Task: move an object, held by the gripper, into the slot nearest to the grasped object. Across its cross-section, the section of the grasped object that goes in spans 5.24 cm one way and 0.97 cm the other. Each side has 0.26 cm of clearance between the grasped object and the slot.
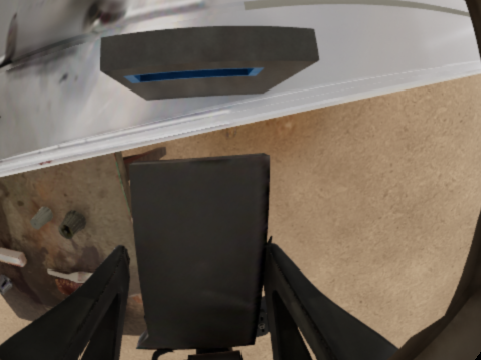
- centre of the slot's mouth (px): [193, 74]
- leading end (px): [199, 159]
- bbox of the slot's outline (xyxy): [133, 68, 253, 82]
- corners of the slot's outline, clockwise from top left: [133, 76], [253, 68], [247, 75], [140, 82]
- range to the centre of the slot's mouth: 12.3 cm
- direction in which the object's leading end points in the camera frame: [-0.07, -1.00, -0.03]
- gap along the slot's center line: 39 mm
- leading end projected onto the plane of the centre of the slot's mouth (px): [192, 58]
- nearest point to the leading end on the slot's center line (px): [198, 152]
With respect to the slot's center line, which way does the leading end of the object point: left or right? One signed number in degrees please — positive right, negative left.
0
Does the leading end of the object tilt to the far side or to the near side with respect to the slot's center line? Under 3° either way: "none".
none
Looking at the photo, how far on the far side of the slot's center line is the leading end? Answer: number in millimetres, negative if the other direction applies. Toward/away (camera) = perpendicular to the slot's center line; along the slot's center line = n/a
-28
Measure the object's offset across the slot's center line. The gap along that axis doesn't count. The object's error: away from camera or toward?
Toward the camera.
